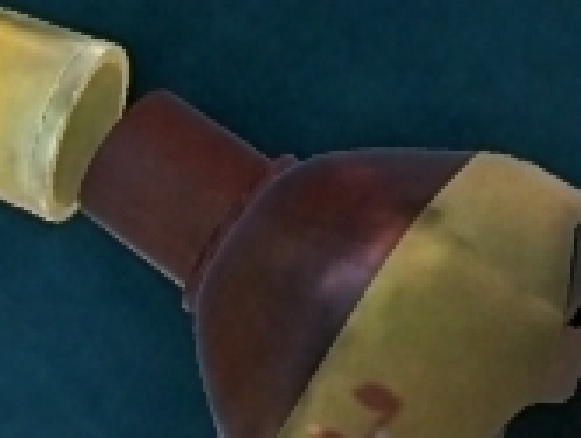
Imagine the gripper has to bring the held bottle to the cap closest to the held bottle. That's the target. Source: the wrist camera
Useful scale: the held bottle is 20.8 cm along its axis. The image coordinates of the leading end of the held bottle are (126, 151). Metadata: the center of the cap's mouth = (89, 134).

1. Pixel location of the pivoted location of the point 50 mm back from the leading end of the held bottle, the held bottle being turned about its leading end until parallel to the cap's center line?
(412, 254)
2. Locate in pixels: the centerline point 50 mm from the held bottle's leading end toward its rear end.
(377, 322)
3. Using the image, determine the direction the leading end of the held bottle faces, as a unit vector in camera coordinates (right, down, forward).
[-0.78, -0.51, 0.36]
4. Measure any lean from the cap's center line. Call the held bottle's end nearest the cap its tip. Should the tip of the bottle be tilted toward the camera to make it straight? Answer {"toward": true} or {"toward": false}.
{"toward": true}
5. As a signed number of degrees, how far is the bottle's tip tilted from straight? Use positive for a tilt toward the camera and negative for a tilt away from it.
-6°
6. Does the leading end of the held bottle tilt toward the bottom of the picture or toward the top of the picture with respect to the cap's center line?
up
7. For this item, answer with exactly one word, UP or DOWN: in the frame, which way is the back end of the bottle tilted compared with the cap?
DOWN
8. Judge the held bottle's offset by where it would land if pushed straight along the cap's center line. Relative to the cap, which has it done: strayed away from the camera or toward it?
away
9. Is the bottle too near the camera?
No
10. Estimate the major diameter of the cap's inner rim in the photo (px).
157 px
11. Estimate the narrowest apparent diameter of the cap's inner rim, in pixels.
46 px
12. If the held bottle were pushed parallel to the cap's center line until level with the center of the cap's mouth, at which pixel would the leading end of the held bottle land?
(93, 140)
